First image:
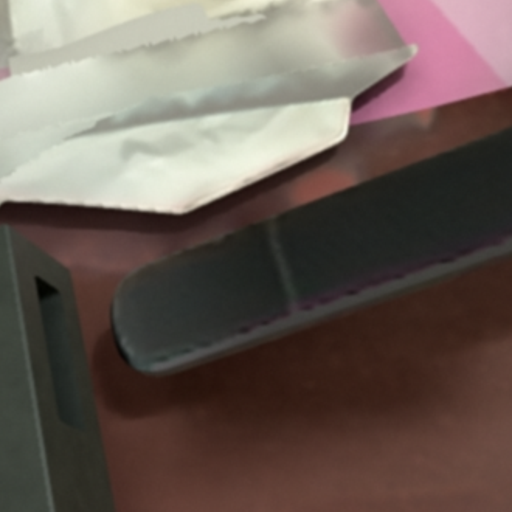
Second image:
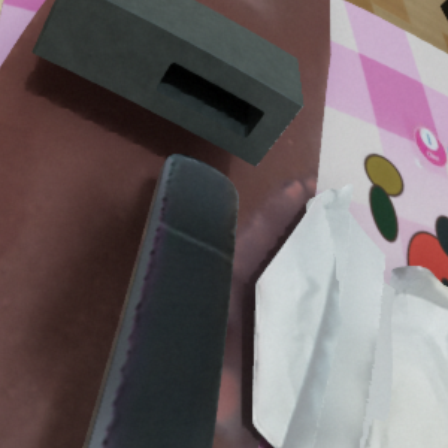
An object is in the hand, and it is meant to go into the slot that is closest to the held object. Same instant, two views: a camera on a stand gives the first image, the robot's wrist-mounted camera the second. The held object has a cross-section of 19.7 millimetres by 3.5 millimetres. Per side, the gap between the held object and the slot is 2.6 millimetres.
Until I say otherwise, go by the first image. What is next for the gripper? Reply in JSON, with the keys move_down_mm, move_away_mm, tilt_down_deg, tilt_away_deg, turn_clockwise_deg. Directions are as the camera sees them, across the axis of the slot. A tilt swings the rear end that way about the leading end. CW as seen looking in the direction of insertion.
{"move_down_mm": -0.2, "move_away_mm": -16.6, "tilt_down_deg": -1, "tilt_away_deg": 4, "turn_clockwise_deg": 2}

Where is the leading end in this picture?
(115, 332)

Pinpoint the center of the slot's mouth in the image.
(59, 352)

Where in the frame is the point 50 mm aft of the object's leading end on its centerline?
(391, 233)

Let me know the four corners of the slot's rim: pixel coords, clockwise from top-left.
(34, 273), (60, 291), (86, 433), (59, 420)

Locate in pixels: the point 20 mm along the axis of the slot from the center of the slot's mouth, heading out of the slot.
(174, 308)

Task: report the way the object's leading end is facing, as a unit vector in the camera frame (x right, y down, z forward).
[-0.89, 0.33, 0.30]

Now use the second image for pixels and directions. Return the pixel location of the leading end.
(203, 167)

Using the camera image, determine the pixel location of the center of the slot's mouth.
(210, 100)

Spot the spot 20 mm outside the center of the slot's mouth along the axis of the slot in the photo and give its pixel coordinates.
(205, 146)

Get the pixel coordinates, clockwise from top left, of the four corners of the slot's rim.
(172, 61), (265, 112), (246, 138), (154, 90)

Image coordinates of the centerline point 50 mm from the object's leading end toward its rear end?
(179, 304)

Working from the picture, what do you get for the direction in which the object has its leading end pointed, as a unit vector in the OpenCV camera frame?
[0.24, -0.65, 0.72]

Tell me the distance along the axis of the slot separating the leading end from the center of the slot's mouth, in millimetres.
4 mm

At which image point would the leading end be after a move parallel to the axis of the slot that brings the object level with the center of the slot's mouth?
(204, 158)

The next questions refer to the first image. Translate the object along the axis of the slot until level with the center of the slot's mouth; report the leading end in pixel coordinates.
(95, 340)
